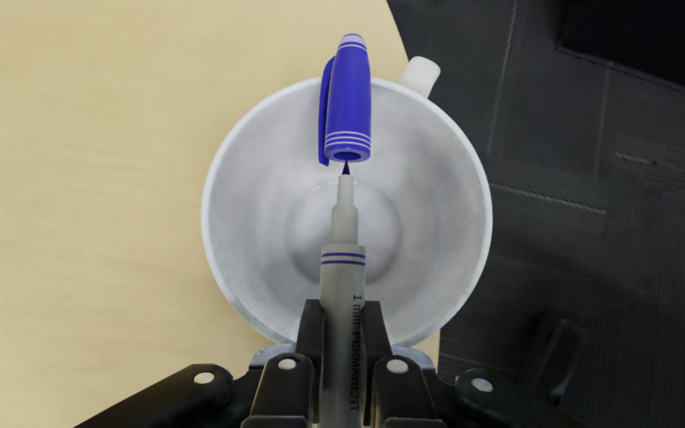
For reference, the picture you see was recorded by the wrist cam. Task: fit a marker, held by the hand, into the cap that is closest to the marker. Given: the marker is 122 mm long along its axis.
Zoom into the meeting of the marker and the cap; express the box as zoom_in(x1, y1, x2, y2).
zoom_in(280, 130, 380, 230)
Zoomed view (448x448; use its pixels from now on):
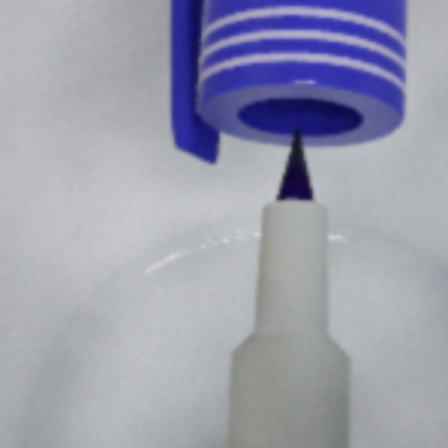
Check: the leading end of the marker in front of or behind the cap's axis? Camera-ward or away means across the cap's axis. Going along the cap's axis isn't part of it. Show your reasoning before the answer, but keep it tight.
Leading end at (297, 123), cap at (300, 117)
Gap along the axis ≈ 1.5 mm
Pushed straight in, it lands at (298, 106)
Its miss has a component of 10.8 px toward the viewer
Scale that way ≈ 3.6 px/mm
Offset = 10.8 / 3.6 = 3.0 mm
Answer: In front
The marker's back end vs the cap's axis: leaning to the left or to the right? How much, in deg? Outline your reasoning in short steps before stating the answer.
Leading end at (297, 123)
20 mm back along its center line: (291, 347)
If it were straight, that would be at (287, 352)
The difference has a component of 3.7 px to the right
At about 12.03 px/mm, that's 3.7 / 12.03 = 0.3 mm
Its back end leans asin(0.3 / 20) = 1° that way, so its leading end points to the left
Answer: Right, 1°
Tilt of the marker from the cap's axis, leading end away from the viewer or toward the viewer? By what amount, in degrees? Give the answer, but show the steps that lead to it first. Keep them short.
If it were straight, the marker would be seen about 72° from end-on
It's seen about 67° from end-on
Its back end leans 72 - 67 = 5° toward the viewer, so its leading end points away from the viewer
Answer: Away, 5°
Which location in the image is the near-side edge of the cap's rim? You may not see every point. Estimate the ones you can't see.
(301, 97)
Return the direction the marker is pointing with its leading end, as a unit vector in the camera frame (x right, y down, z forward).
[0.03, -0.97, 0.25]
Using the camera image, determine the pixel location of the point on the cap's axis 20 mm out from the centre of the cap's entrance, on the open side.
(290, 341)
